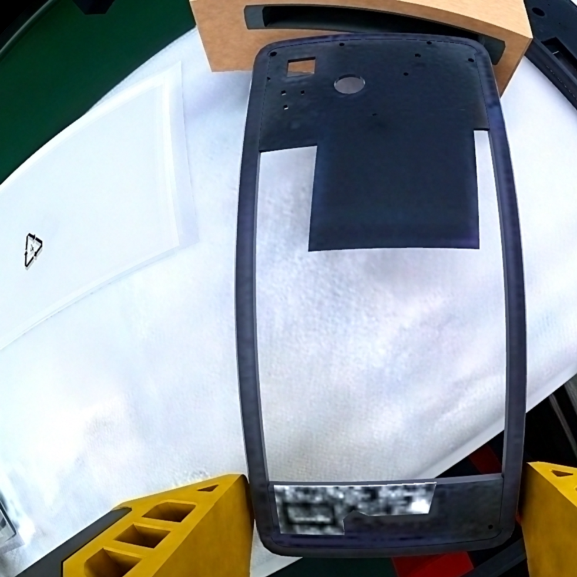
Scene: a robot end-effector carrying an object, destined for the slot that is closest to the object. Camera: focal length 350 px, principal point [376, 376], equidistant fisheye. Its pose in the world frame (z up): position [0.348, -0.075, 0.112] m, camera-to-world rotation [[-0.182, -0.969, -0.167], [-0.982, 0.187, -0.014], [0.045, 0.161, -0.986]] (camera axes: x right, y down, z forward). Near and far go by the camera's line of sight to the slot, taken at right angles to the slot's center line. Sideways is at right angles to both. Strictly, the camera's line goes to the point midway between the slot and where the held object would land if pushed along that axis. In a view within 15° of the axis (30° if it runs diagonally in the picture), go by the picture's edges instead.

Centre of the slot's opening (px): [370, 22]
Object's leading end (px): [371, 37]
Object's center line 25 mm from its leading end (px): [373, 87]
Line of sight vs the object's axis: 41 degrees
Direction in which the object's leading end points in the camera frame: [-0.03, -0.99, -0.11]
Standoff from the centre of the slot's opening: 9.8 mm
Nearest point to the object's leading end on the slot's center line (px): [364, 33]
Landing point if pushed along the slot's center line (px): [377, 26]
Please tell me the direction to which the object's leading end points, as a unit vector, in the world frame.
[0.99, -0.15, -0.05]
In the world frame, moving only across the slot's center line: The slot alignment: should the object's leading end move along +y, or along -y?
+y
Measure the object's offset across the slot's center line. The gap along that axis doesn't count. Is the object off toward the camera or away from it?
away
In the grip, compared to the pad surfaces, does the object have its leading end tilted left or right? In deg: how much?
0 degrees
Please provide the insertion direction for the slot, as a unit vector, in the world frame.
[0.90, -0.37, -0.25]
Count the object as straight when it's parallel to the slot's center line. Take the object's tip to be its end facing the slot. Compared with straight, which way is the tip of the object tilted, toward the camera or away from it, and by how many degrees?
Toward the camera, 7°
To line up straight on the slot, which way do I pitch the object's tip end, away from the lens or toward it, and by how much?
Away from the lens, 7°
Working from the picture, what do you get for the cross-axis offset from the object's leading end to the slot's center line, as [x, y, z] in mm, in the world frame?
[1.3, 2.1, 1.4]
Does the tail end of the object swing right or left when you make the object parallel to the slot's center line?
Left
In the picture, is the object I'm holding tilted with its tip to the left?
Yes
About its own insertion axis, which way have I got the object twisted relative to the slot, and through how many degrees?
Counterclockwise, through 4 degrees.
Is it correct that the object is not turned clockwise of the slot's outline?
Yes
